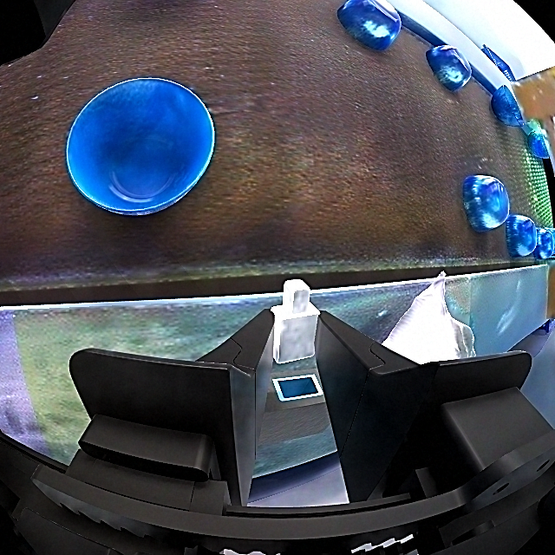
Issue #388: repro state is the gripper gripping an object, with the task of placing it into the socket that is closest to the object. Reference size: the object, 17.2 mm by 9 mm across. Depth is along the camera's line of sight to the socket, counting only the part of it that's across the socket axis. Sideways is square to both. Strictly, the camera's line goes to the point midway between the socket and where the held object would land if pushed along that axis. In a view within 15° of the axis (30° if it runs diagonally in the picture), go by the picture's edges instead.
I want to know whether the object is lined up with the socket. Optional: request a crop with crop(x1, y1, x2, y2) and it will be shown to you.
crop(190, 250, 390, 450)
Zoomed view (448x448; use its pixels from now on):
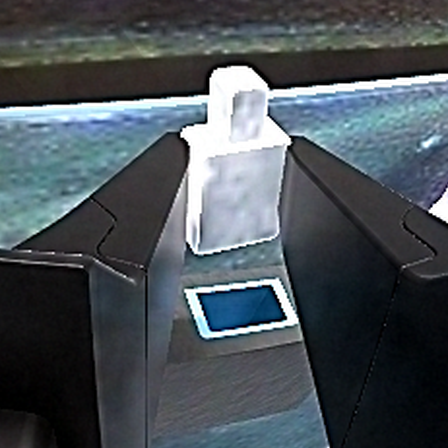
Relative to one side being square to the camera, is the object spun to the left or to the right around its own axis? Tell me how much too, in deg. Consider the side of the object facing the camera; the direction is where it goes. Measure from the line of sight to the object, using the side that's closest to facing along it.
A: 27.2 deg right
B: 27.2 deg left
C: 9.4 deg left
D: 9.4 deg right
A
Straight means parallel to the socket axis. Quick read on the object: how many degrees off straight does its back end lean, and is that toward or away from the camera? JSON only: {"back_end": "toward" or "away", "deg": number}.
{"back_end": "away", "deg": 4.4}
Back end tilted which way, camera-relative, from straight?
Away from the camera.
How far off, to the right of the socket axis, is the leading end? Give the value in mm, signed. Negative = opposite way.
-9
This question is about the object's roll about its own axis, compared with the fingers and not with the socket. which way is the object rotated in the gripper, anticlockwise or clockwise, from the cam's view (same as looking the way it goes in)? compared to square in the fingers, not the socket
anticlockwise
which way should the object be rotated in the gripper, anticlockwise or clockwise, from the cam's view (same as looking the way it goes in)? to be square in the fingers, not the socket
clockwise
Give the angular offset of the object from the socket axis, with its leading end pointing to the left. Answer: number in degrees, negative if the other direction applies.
-14.4
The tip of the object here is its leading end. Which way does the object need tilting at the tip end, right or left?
Left
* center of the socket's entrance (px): (242, 307)
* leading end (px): (228, 233)
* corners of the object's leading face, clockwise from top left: (176, 228), (258, 211), (279, 238), (193, 258)
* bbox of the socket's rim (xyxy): [195, 283, 288, 332]
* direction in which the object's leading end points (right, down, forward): [-0.05, 0.92, 0.39]
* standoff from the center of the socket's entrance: 21 mm
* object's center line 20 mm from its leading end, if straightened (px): (262, 156)
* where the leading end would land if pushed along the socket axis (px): (199, 297)
